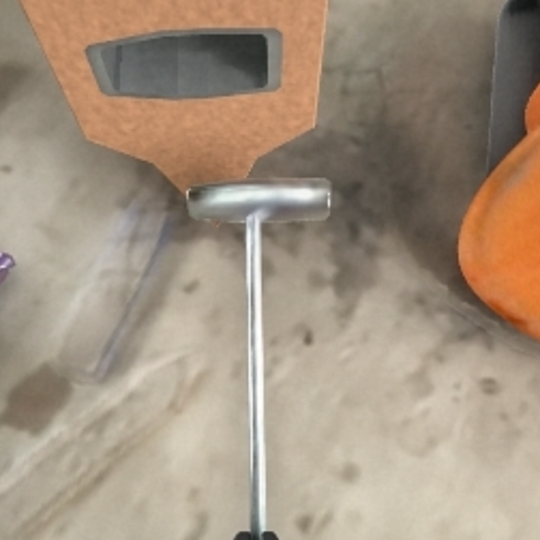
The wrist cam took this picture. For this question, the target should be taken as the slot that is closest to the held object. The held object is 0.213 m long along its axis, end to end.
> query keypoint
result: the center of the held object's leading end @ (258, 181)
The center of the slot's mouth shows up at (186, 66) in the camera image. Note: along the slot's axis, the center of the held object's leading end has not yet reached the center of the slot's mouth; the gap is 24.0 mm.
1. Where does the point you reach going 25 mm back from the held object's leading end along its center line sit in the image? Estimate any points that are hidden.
(260, 268)
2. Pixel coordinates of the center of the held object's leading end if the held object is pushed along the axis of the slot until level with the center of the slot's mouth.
(255, 113)
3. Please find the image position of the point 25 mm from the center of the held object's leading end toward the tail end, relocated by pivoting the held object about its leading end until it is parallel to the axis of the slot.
(262, 260)
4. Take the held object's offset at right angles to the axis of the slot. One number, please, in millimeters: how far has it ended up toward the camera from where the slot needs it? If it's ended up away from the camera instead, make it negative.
-12.5 mm
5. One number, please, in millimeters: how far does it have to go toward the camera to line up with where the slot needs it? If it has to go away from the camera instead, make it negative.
+12.5 mm
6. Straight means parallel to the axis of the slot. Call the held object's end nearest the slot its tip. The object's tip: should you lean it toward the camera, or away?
away
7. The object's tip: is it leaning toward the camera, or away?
toward
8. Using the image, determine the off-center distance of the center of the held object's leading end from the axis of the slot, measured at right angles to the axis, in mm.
22.4
